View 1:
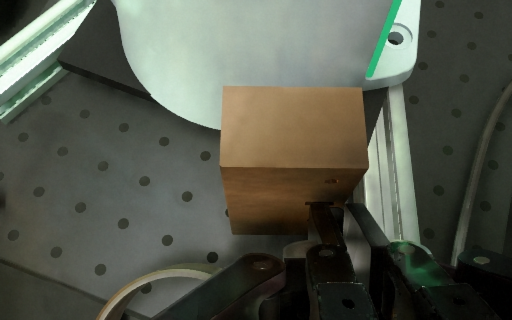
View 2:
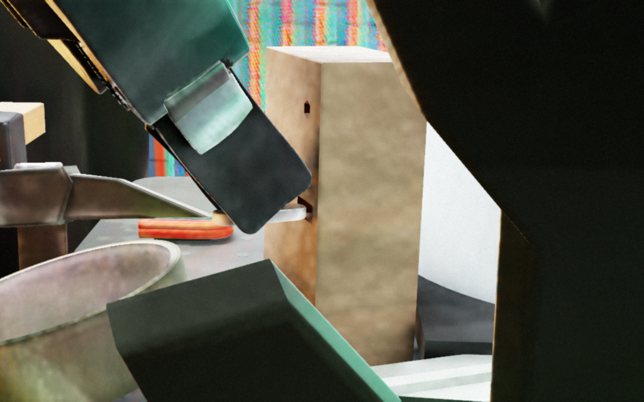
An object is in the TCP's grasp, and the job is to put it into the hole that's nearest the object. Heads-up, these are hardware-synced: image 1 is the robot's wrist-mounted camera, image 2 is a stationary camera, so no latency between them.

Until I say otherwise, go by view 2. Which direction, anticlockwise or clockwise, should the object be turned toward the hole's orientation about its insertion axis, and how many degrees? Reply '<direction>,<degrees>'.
clockwise,7

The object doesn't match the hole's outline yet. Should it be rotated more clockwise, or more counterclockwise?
It should be rotated more clockwise.

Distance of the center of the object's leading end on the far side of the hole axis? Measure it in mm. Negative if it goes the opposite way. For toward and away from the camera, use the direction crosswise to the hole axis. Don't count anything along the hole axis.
-5

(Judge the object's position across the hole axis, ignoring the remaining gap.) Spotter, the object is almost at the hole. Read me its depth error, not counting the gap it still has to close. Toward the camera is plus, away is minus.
+5 mm
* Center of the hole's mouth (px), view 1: [319, 203]
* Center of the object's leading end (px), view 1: [333, 207]
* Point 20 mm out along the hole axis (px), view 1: [322, 253]
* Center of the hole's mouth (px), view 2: [304, 209]
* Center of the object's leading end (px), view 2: [304, 210]
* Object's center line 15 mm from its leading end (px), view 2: [248, 215]
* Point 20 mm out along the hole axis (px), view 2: [231, 214]
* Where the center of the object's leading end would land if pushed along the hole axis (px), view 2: [311, 210]
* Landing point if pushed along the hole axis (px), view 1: [333, 202]
